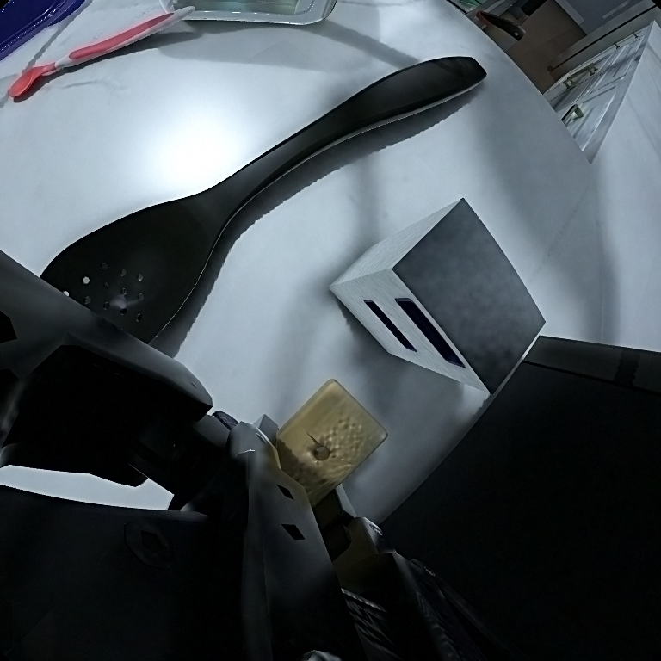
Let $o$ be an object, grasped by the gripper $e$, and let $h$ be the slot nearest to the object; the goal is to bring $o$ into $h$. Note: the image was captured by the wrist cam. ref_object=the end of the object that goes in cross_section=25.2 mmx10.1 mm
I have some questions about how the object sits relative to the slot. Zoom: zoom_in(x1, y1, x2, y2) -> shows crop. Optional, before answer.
zoom_in(250, 240, 540, 530)
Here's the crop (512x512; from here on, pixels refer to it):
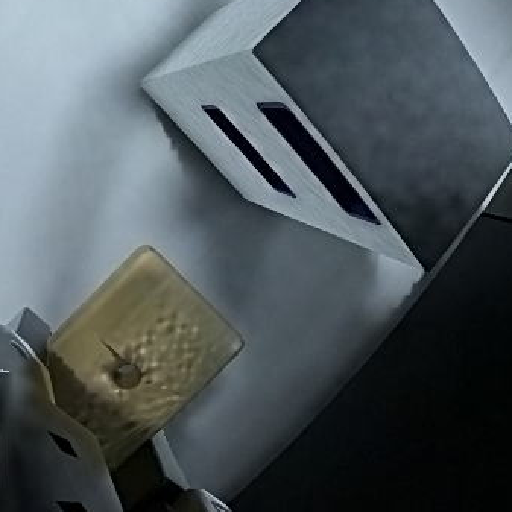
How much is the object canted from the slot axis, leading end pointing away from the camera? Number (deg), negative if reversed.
1
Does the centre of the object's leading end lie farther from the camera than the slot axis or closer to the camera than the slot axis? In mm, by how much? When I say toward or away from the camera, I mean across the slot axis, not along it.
farther, 4.9 mm
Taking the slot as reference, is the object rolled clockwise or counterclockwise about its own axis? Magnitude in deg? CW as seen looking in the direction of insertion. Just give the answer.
counterclockwise, 9 degrees
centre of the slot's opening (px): (319, 164)
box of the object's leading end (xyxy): [145, 239, 250, 342]
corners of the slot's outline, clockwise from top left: (259, 108), (287, 107), (378, 221), (344, 210)
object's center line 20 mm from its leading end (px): (117, 368)
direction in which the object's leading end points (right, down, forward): [0.71, -0.70, 0.09]
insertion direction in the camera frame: [0.71, -0.70, 0.08]
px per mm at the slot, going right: 5.7
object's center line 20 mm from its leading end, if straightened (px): (117, 367)
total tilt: 1 degree
